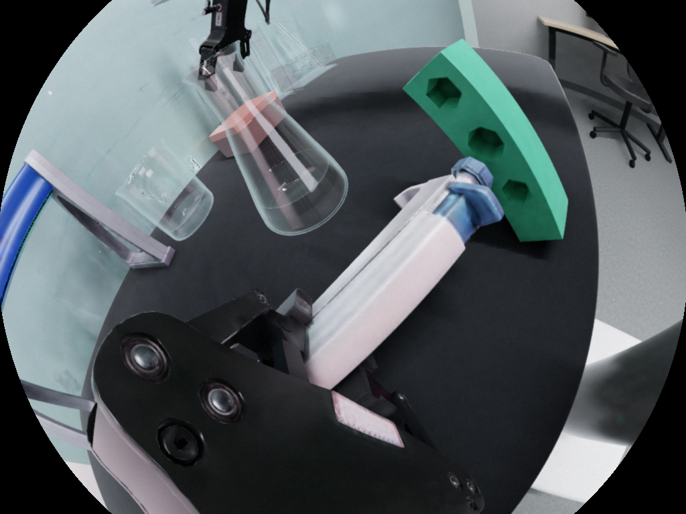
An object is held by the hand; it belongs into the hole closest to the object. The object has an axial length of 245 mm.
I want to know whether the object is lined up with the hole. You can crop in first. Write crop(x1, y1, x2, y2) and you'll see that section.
crop(330, 90, 580, 340)
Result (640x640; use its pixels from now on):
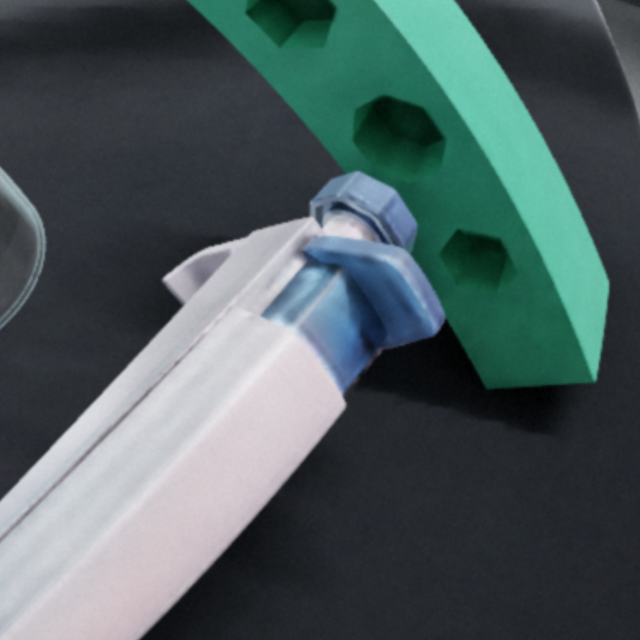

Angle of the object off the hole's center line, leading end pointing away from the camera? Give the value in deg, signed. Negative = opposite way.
-9

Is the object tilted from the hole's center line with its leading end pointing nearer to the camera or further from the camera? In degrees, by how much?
Nearer, 9°

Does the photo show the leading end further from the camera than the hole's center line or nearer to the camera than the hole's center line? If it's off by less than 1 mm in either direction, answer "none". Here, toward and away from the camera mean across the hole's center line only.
none

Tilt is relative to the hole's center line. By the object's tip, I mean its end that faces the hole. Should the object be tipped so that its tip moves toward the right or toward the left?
Its tip should move toward the left.

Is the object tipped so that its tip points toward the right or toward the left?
Its tip points toward the right.

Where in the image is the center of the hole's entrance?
(398, 140)

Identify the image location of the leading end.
(373, 213)

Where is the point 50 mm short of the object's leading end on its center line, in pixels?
(192, 428)

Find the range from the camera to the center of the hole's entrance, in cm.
12.9 cm

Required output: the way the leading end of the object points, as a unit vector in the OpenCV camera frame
[0.69, -0.73, 0.03]

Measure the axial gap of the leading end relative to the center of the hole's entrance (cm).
2.35 cm

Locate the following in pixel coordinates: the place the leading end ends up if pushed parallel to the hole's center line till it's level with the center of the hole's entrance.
(406, 143)

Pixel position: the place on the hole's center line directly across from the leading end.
(363, 209)

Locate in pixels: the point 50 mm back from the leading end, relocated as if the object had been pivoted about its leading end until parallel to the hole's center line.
(243, 446)

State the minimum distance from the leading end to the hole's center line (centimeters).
0.19 cm
